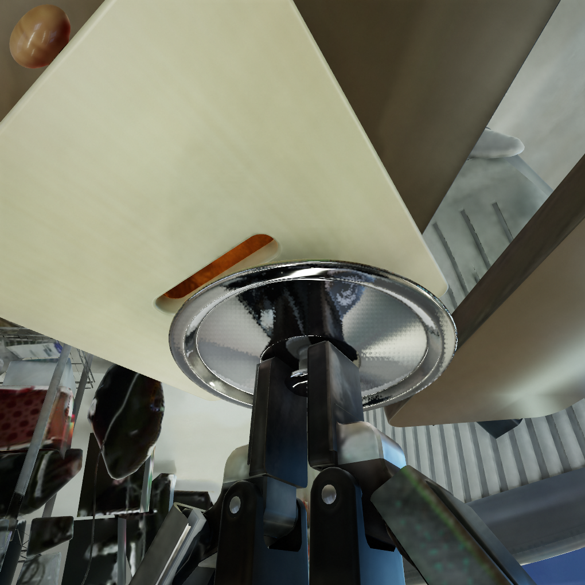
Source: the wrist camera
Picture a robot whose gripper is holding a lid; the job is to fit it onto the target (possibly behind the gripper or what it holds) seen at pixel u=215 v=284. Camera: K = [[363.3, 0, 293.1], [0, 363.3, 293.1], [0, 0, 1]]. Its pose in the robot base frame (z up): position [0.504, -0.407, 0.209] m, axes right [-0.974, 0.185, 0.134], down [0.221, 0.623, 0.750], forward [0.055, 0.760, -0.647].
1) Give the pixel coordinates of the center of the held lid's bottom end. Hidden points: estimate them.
(300, 352)

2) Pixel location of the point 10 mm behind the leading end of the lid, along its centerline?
(300, 378)

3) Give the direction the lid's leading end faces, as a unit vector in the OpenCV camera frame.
[0.02, -0.76, 0.65]

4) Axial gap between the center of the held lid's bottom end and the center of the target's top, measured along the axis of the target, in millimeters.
29.0 mm

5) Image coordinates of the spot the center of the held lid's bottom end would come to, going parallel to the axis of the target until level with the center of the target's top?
(290, 293)

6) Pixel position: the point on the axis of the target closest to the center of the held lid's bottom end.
(215, 347)

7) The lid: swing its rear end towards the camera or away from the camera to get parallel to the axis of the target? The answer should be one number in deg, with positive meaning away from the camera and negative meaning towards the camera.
0

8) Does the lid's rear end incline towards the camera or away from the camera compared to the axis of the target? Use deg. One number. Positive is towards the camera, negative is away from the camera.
0

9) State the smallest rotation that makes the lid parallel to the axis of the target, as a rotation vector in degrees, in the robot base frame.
[-2, -9, 0]

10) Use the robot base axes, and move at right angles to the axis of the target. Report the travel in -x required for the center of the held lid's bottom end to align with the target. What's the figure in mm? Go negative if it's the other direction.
-26.7

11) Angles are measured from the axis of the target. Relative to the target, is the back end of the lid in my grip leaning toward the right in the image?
No

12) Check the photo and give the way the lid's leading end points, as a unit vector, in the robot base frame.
[-0.15, 0.03, -0.99]

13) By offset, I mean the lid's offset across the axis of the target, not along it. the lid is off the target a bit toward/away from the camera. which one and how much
away, 9.0 mm

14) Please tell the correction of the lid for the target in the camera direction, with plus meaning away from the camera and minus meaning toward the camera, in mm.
-9.0 mm

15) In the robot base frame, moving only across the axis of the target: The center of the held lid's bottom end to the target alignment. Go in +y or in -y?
-y
